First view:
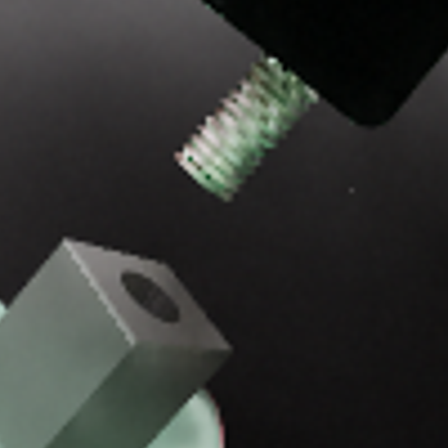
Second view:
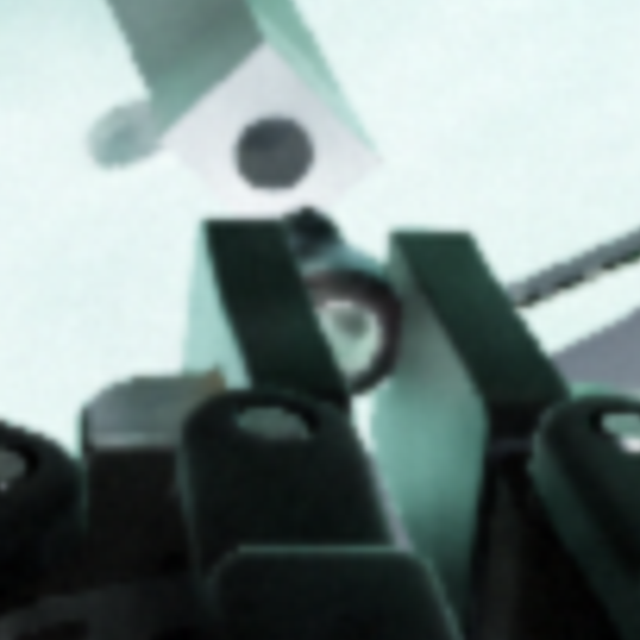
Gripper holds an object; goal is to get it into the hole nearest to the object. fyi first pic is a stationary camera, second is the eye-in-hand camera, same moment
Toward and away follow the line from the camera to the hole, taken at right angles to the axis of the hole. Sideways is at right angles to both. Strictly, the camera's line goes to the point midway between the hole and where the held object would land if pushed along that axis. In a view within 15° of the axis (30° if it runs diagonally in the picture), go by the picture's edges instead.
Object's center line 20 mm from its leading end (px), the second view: [335, 321]

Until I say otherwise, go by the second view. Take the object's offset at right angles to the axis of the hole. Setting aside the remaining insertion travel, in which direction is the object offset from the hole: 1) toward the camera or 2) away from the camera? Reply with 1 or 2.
2

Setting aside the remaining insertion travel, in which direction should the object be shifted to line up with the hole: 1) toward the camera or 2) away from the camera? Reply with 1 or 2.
1

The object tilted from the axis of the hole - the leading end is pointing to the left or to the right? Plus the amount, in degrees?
0 deg
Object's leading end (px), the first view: [203, 176]
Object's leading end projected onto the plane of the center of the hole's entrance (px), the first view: [117, 278]
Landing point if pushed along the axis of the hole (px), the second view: [285, 195]
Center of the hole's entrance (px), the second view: [273, 154]
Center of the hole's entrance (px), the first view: [151, 296]
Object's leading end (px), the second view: [304, 244]
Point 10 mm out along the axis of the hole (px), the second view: [285, 184]
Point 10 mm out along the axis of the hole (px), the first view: [208, 230]
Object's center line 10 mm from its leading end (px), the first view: [266, 103]
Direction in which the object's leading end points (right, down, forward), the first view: [-0.65, 0.74, 0.15]
